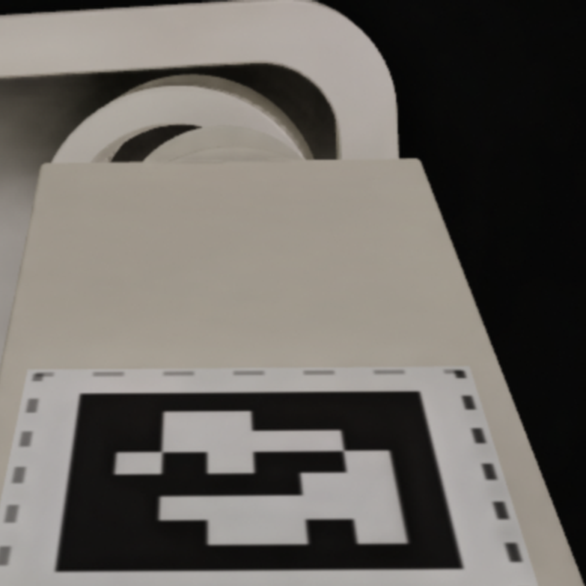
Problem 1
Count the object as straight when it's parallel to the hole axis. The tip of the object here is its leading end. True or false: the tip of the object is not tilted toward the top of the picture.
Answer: False

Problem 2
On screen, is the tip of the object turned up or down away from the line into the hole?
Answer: up

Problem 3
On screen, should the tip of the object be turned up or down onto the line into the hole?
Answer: down

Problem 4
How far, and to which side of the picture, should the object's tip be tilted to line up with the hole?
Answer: 4.0° to the right

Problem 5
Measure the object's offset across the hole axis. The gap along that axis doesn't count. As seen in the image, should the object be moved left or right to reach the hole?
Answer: Left

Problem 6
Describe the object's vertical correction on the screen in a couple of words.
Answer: Move it down

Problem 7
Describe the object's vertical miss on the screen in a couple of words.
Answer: Too far up

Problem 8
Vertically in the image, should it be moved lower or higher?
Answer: Lower
